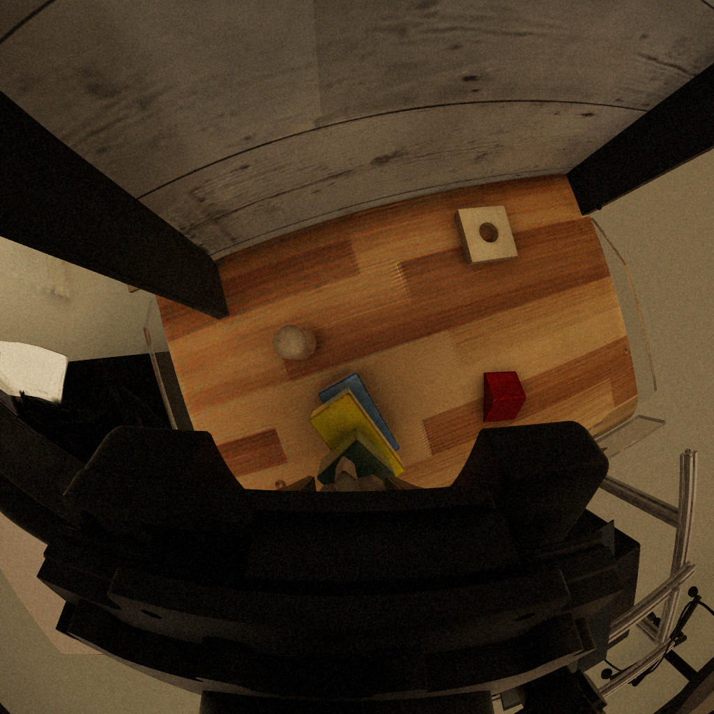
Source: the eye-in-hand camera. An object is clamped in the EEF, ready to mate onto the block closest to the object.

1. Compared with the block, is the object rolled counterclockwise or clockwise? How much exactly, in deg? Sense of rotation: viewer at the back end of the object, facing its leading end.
Counterclockwise, 12°
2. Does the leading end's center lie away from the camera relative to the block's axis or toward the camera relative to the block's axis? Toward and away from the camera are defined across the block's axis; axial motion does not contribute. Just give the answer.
Away
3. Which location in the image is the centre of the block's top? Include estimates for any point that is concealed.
(356, 478)
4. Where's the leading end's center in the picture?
(349, 488)
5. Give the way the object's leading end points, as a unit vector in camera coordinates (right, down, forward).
[-0.03, 0.04, 1.00]
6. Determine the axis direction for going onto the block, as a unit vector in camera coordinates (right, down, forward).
[-0.04, -0.02, 1.00]
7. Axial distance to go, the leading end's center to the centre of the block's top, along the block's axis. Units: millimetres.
6.9 mm
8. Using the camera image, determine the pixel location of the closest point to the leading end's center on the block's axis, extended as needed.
(357, 483)
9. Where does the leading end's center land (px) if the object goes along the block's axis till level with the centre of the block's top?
(349, 483)
